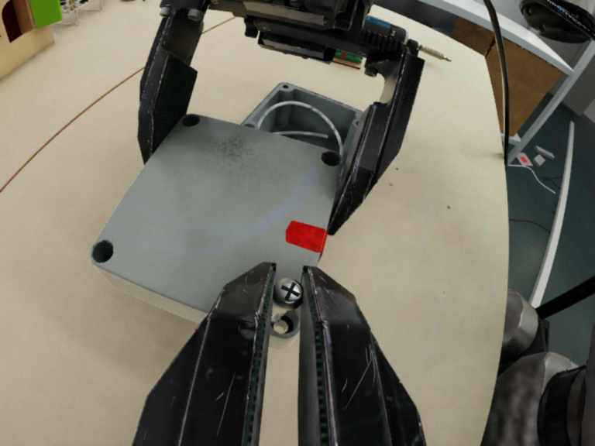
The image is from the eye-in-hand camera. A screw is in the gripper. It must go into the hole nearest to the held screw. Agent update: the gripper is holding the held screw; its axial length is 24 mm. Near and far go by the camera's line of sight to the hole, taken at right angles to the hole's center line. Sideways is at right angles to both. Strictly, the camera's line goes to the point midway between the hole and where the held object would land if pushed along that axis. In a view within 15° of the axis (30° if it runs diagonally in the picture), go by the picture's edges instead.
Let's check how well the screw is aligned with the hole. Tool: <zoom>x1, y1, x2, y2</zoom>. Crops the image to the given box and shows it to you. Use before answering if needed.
<zoom>220, 270, 320, 370</zoom>
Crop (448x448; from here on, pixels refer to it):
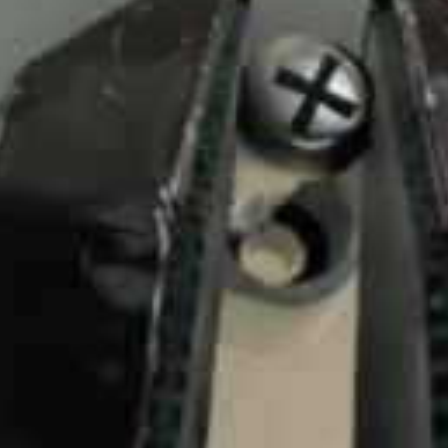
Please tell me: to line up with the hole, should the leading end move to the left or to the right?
Right
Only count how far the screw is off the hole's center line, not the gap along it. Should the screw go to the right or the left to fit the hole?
It should go to the right.
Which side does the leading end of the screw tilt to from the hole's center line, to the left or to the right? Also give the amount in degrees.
Left, 4°
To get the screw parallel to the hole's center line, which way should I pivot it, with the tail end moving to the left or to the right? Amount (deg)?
Left, 4°
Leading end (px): [234, 208]
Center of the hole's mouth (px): [285, 222]
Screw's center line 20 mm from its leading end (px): [298, 117]
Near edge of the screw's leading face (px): [221, 238]
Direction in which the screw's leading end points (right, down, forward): [-0.23, 0.50, 0.83]
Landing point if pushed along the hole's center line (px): [232, 214]
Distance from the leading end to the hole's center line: 3.5 mm
